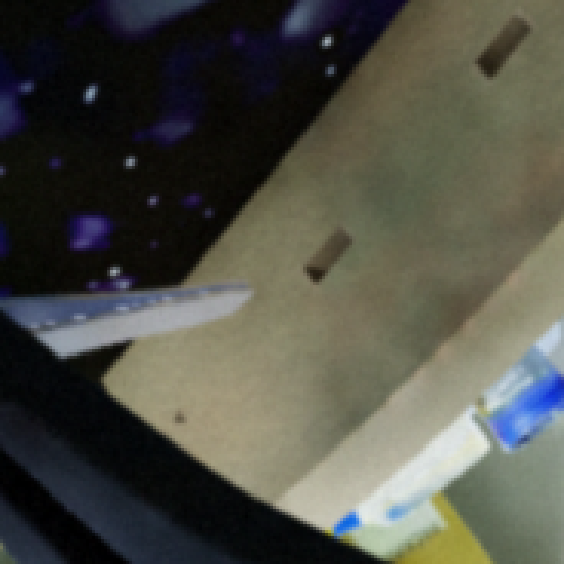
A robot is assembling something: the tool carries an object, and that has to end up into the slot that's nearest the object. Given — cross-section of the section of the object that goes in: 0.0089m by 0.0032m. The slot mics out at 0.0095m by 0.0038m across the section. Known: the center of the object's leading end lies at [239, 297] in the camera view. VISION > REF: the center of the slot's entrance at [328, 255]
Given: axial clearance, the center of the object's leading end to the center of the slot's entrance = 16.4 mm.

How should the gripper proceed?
Swing the object's back end 9° up in the image, pivoting on its leading end. Roll it 8° counterclockwise, as seen from its back end. Shift the object 7.2 mm up in the image and 3.1 mm closer to the camera. Then slide it straight in.
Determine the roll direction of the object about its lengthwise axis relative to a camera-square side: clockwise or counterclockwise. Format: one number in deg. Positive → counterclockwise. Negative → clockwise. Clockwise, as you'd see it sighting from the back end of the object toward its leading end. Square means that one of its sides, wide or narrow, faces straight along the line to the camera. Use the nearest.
25
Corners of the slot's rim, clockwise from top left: [340, 224], [354, 241], [315, 285], [302, 267]
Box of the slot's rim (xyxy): [302, 224, 354, 285]
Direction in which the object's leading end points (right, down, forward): [0.67, 0.06, 0.74]
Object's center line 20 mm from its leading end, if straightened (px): [134, 290]
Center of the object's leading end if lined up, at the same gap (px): [261, 247]
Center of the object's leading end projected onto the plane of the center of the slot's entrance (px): [307, 300]
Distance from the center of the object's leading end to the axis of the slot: 7.8 mm
